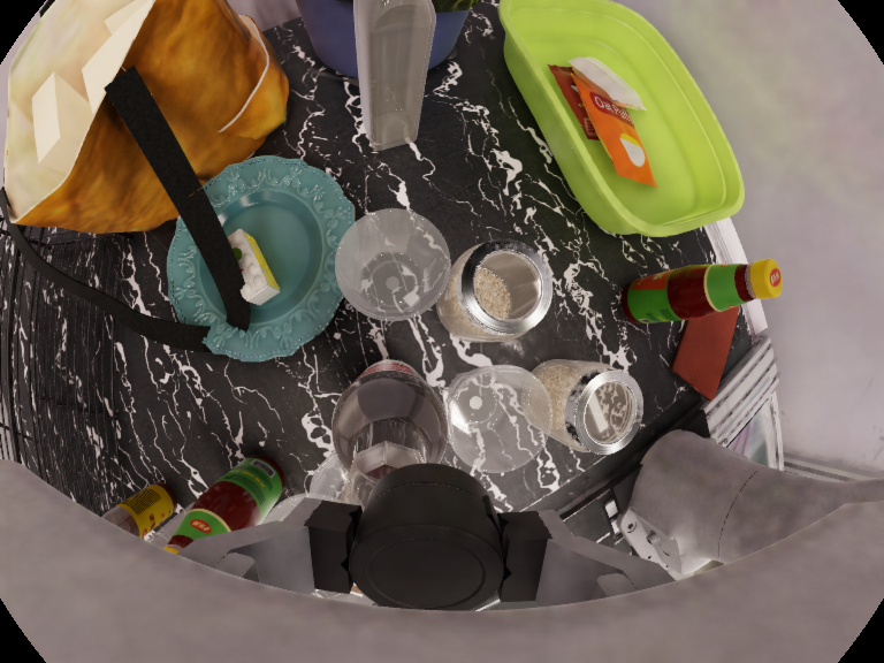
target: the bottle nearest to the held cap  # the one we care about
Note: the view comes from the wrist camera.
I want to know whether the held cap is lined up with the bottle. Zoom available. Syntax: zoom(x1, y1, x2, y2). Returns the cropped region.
zoom(220, 300, 560, 640)
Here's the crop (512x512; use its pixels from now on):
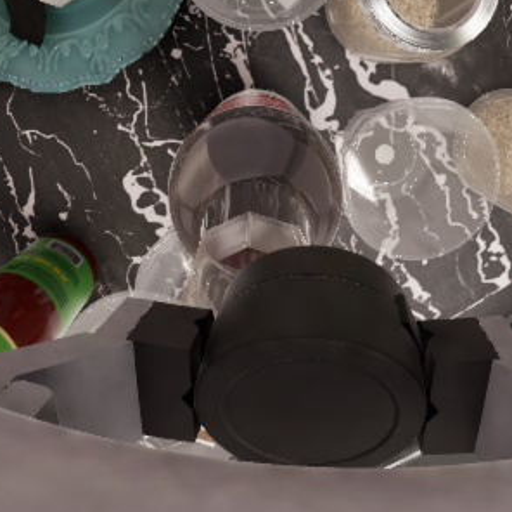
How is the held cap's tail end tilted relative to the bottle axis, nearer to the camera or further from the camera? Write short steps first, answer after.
If it were straight, the held cap would be seen about 28° from end-on
It's seen about 40° from end-on
Its tail end leans 40 - 28 = 12° further from the camera, so its leading end points nearer to the camera
=> further
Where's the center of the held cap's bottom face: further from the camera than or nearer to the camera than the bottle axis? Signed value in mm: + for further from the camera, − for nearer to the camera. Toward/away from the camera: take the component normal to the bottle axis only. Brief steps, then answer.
Leading end at (315, 320), bottle at (254, 311)
Gap along the axis ≈ 7.1 mm
Pushed straight on, it lands at (311, 304)
Its miss has a component of 1.9 px nearer to the camera
Scale that way ≈ 4.65 px/mm
Offset = 1.9 / 4.65 = 0.4 mm
=> -0.4
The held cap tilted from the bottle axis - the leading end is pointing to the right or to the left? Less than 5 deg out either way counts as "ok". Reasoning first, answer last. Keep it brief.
Leading end at (315, 320)
20 mm back along its center line: (310, 403)
If it were straight, that would be at (330, 381)
The difference has a component of 22.2 px to the left
At about 6.96 px/mm, that's 22.2 / 6.96 = 3.2 mm
Its tail end leans asin(3.2 / 20) = 9° that way, so its leading end points to the right
=> right
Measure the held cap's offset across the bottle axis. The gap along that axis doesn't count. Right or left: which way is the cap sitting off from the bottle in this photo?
right
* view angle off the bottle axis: 26 deg
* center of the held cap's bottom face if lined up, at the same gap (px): (254, 328)
